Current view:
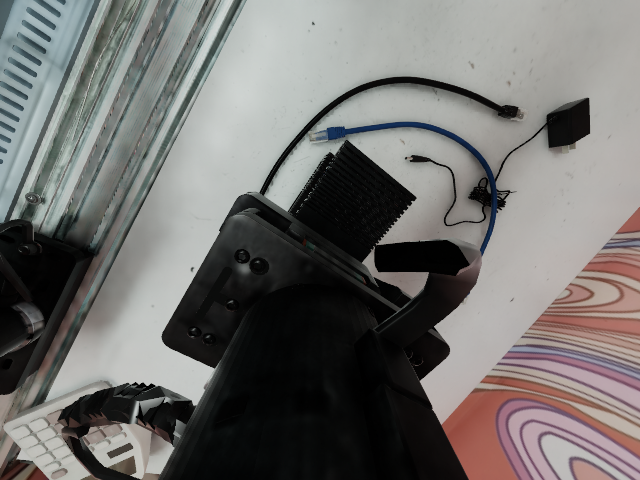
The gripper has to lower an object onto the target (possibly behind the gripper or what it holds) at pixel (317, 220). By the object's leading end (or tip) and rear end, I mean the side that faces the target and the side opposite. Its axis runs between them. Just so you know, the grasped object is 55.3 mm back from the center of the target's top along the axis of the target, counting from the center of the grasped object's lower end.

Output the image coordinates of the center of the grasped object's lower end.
(323, 237)

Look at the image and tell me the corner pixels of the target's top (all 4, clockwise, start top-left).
(329, 150), (373, 187), (307, 279), (260, 254)

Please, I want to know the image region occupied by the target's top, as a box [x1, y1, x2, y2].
[260, 150, 373, 279]

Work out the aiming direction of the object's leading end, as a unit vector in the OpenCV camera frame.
[-0.02, -0.31, 0.95]

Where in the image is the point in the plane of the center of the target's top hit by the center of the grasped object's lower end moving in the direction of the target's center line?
(314, 225)

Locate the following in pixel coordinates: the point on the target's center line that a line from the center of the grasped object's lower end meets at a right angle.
(328, 231)

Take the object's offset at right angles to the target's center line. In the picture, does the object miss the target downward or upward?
It misses downward in the picture.

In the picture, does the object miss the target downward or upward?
It misses downward in the picture.

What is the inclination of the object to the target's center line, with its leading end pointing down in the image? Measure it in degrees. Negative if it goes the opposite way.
-2
